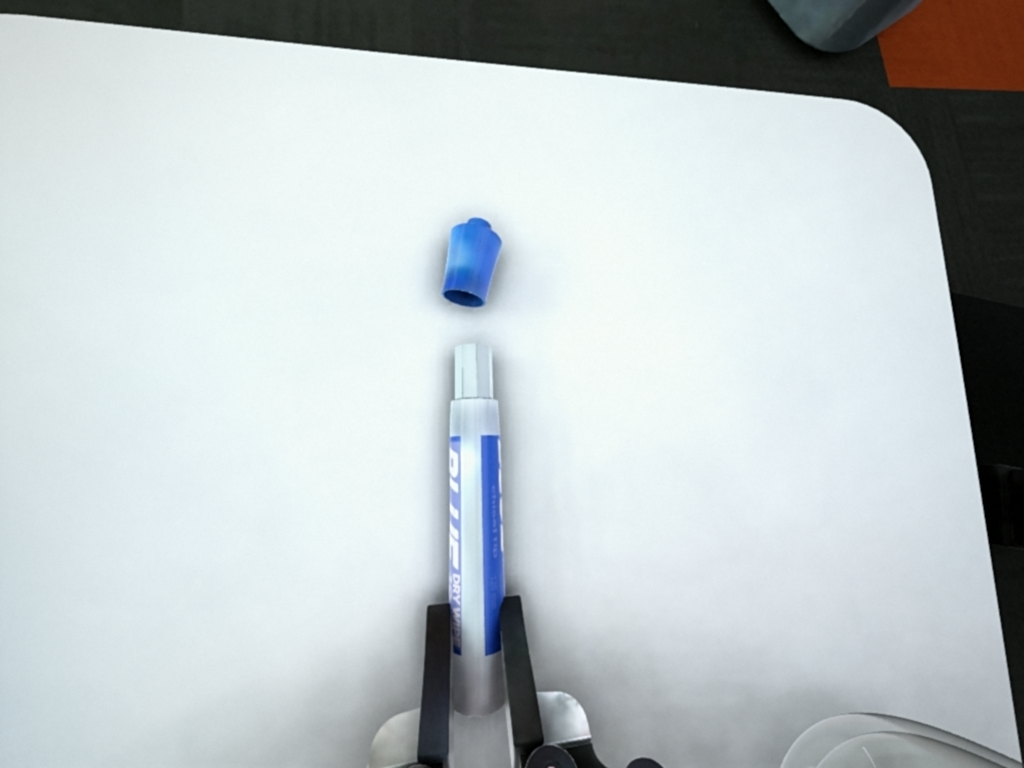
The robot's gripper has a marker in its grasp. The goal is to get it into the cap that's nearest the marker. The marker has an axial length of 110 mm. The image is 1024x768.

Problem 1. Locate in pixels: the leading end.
(473, 348)
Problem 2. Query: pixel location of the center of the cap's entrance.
(463, 298)
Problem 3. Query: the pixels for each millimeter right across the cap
2.9
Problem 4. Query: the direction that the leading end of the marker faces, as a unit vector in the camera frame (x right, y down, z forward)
[-0.03, -0.99, 0.16]
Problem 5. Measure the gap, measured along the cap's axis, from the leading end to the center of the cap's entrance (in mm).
16 mm
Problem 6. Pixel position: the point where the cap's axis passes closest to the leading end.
(454, 342)
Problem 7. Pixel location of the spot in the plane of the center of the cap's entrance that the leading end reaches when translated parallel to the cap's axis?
(482, 304)
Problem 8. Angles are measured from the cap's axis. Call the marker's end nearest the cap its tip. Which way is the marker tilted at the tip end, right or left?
Left
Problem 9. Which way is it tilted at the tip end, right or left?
left
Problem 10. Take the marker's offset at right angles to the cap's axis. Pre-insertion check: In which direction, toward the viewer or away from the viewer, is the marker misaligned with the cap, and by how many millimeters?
Away from the viewer, 2 mm
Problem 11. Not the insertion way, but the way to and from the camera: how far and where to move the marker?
2 mm closer to the camera
